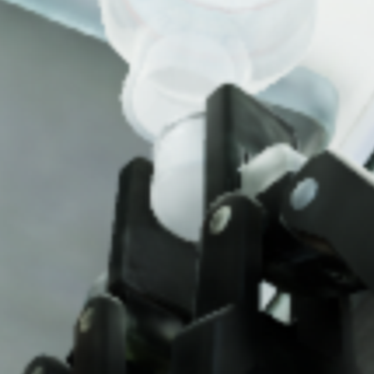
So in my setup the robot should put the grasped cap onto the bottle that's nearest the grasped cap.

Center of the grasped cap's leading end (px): (213, 155)
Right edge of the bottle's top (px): (228, 118)
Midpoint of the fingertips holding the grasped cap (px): (207, 146)
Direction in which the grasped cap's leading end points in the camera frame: [-0.06, -0.52, 0.85]
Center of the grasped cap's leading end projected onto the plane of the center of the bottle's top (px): (215, 144)

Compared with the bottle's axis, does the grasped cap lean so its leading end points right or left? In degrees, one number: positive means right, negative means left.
-4

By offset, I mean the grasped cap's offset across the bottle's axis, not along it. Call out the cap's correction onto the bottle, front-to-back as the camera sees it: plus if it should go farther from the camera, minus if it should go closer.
-8.6 mm
